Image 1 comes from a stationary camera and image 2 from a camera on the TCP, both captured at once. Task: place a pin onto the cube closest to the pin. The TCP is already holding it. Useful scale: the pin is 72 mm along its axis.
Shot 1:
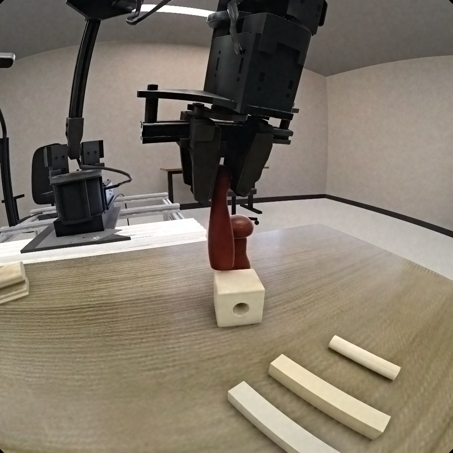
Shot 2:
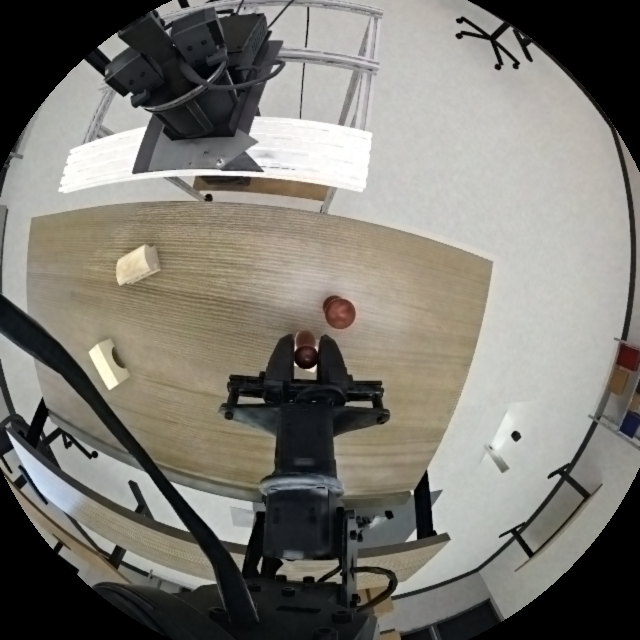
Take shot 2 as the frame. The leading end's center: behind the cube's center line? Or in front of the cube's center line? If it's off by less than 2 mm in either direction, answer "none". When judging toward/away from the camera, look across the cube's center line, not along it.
in front
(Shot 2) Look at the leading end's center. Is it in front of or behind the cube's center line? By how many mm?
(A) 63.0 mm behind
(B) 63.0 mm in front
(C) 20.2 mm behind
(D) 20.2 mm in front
D
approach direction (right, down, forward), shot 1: [0.00, 0.95, 0.30]
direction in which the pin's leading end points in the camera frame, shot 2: [-0.06, -0.15, 0.99]
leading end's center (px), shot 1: x=222, y=265
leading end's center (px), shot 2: x=305, y=337
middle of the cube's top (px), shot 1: x=237, y=279
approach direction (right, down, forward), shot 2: [-0.07, -0.20, 0.98]
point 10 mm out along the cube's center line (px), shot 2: x=306, y=360
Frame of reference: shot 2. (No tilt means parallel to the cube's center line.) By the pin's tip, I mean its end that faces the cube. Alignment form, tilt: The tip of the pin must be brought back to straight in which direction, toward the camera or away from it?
The tip must be brought back 3° toward the camera.
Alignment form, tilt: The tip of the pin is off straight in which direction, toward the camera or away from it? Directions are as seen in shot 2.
The tip is off straight by 3° away from the camera.
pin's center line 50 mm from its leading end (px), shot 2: x=306, y=351
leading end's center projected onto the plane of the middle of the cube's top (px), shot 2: x=305, y=337
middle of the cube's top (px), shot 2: x=306, y=356
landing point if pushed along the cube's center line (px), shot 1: x=222, y=267
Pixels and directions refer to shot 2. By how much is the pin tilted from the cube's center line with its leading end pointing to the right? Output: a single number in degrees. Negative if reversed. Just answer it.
0
